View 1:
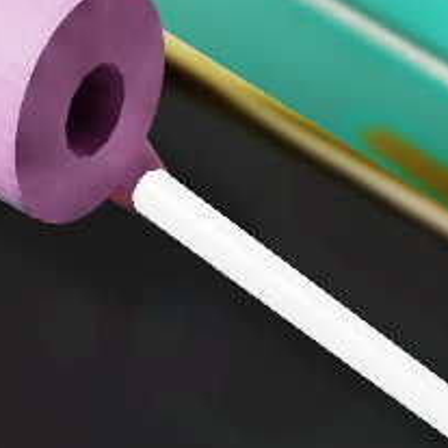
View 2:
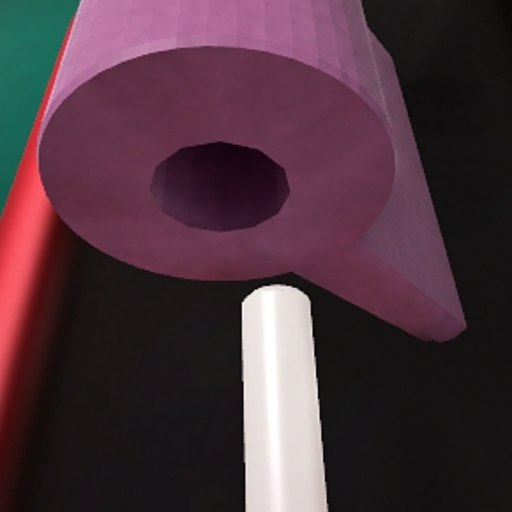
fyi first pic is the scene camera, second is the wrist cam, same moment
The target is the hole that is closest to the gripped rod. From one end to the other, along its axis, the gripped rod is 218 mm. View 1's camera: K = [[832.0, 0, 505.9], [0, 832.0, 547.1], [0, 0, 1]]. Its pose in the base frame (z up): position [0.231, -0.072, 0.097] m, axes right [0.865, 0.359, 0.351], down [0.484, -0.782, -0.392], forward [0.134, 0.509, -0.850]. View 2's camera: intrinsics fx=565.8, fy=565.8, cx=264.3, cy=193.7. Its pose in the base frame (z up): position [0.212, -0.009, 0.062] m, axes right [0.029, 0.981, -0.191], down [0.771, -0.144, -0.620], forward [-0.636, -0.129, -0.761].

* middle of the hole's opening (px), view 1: [96, 111]
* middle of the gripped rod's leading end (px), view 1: [143, 185]
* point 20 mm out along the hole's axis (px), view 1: [296, 230]
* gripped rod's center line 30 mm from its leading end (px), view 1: [391, 369]
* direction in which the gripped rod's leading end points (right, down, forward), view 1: [-0.79, -0.56, -0.26]
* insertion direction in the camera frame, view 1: [-0.86, -0.48, -0.13]
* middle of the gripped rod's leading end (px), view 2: [275, 293]
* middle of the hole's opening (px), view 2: [220, 191]
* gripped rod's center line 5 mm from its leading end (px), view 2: [279, 367]
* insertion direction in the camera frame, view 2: [-0.03, -0.77, 0.64]
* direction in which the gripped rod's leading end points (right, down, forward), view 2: [-0.04, -0.86, 0.50]
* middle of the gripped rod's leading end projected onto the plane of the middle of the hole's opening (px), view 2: [273, 255]
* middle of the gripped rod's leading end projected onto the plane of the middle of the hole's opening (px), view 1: [113, 168]

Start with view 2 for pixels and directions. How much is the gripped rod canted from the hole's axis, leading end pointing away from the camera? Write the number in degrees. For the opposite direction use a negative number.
-9.3

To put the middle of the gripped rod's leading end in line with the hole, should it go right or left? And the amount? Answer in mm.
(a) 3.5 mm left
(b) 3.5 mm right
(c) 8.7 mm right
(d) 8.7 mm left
a

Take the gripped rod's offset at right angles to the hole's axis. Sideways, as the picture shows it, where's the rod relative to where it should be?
Too far right

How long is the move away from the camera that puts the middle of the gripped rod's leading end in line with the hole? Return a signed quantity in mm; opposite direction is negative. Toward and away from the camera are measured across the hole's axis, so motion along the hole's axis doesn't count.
-7.3
